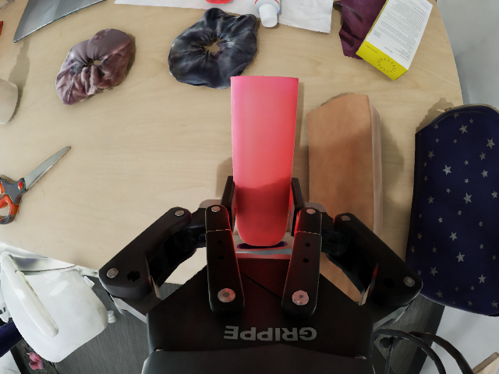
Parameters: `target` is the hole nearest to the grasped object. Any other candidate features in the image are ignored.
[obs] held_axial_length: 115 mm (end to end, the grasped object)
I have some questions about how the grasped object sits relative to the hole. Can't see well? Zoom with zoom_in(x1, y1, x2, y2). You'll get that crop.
zoom_in(130, 50, 390, 310)
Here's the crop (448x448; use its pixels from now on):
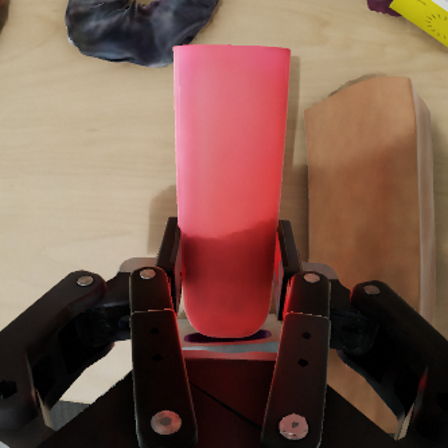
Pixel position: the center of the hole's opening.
(227, 336)
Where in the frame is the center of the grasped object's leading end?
(226, 331)
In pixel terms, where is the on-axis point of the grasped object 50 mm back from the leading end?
(230, 221)
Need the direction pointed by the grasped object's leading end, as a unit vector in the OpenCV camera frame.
[-0.01, 0.94, 0.34]
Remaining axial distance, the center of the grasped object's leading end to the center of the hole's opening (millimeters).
3.6 mm
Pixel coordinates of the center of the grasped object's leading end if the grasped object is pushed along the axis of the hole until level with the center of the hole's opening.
(227, 339)
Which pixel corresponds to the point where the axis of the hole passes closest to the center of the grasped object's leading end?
(227, 328)
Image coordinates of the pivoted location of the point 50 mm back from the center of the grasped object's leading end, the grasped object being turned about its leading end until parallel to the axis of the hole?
(220, 216)
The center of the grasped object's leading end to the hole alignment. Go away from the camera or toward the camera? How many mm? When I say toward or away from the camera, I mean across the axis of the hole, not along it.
Unclear from this view: probably between 4.0 mm away and 14.0 mm away. A closer look or another angle would help.
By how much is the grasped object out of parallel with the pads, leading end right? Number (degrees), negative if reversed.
1
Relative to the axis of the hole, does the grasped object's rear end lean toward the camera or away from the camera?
Toward
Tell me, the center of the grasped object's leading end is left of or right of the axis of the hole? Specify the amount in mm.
Left, 0.2 mm
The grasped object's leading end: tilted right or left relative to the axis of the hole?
Left
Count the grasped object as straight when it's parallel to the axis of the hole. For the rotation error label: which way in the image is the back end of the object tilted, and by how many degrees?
Right, 4°
